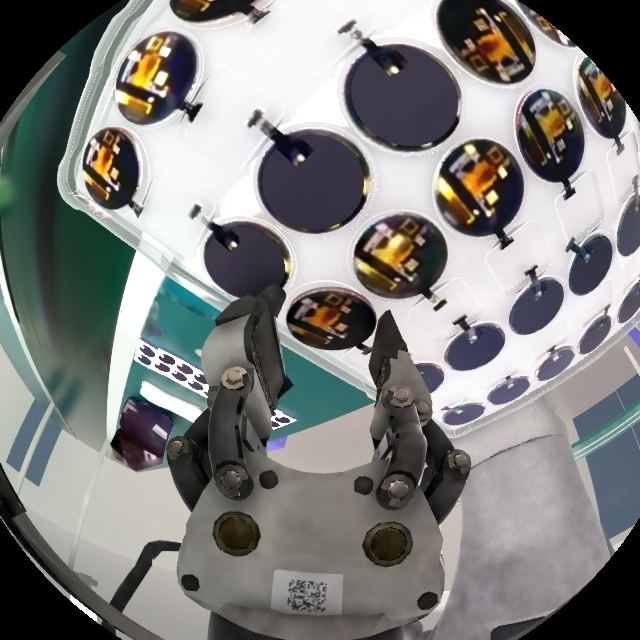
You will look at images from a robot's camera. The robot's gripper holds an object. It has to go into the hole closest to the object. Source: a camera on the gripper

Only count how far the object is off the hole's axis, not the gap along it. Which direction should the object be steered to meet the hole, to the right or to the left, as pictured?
It should be steered to the left.
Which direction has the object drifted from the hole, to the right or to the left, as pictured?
It has drifted to the right.
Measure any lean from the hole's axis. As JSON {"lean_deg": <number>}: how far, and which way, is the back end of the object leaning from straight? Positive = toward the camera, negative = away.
{"lean_deg": -6}
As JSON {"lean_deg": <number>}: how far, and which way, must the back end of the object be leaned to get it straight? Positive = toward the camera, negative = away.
{"lean_deg": 6}
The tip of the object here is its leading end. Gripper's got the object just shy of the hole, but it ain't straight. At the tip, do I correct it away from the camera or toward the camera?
Away
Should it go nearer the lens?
No
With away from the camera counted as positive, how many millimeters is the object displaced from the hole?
-6.1 mm
